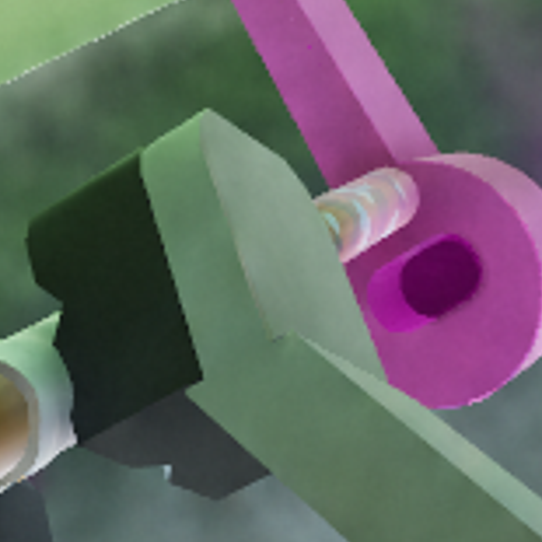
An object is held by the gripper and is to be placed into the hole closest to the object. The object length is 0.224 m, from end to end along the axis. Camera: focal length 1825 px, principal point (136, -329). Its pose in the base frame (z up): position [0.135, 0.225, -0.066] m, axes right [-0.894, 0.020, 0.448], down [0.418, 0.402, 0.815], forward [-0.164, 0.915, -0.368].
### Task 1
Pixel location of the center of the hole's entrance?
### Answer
(423, 283)
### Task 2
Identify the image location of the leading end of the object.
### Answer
(368, 210)
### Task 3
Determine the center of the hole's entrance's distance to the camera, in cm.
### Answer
23.1 cm
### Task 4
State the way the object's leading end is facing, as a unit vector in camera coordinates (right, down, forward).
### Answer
[0.34, 0.15, 0.93]
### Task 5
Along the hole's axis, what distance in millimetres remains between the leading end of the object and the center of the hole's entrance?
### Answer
Hard to tell from nearly end-on: probably 0 to 14 mm. A look from the side would settle it.
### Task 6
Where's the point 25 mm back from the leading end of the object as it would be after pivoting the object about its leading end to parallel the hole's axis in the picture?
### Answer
(308, 225)
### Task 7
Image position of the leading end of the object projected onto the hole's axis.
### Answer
(421, 284)
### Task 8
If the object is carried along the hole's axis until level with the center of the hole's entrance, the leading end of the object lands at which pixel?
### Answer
(370, 209)
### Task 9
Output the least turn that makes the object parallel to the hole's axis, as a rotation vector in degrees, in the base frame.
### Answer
[4, 2, 0]
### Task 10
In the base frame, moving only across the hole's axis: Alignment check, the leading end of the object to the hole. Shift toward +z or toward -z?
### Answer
+z
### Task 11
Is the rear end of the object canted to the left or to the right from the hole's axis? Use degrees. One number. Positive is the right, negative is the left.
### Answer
2
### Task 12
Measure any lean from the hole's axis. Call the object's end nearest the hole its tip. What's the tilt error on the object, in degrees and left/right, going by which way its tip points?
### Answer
2° left
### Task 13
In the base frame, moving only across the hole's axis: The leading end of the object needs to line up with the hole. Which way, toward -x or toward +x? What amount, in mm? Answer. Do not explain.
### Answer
-x, 1.4 mm
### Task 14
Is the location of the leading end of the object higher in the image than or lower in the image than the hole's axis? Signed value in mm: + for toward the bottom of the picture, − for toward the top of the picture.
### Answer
-8.2
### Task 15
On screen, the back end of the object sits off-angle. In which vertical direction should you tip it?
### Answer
Up
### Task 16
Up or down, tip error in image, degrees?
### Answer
Up 3°
